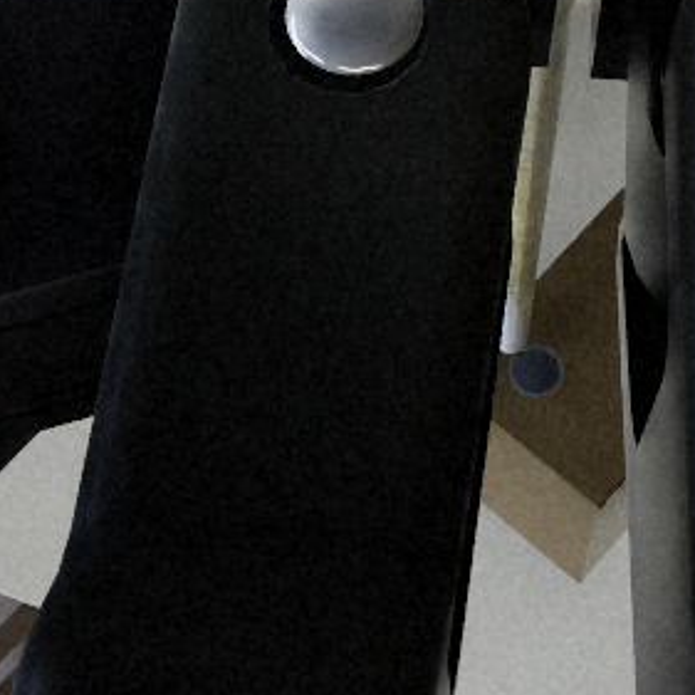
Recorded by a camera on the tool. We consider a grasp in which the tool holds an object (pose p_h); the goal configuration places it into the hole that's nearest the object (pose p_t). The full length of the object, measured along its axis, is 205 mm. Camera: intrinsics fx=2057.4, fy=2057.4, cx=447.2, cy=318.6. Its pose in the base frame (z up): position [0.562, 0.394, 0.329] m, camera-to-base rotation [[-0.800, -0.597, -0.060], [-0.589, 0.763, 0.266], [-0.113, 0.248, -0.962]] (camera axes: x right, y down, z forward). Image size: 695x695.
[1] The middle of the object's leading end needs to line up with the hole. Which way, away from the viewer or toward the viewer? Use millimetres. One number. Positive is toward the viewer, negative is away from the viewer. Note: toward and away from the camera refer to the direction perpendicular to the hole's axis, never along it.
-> 3.4

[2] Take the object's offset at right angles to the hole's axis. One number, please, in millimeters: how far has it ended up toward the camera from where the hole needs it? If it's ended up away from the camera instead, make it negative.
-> -3.4 mm

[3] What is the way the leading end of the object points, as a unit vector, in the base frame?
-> [-0.22, 0.46, -0.86]

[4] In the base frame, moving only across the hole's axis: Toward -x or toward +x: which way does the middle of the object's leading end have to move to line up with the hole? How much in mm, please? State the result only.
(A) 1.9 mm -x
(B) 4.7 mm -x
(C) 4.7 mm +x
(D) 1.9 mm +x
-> B

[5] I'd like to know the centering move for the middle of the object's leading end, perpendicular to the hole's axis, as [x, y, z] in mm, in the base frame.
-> [-4.7, 0.4, 1.9]

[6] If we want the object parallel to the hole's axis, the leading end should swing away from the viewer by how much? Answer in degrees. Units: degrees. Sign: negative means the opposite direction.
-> -6

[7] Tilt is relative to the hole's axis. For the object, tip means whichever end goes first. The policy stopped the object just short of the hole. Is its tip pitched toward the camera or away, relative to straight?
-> Its tip is pitched away from the camera.
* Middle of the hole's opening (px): [536, 370]
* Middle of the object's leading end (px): [511, 337]
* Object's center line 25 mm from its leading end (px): [516, 284]
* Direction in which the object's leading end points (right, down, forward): [0.00, 0.27, 0.96]
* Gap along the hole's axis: 2.2 mm
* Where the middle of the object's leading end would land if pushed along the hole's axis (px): [510, 343]
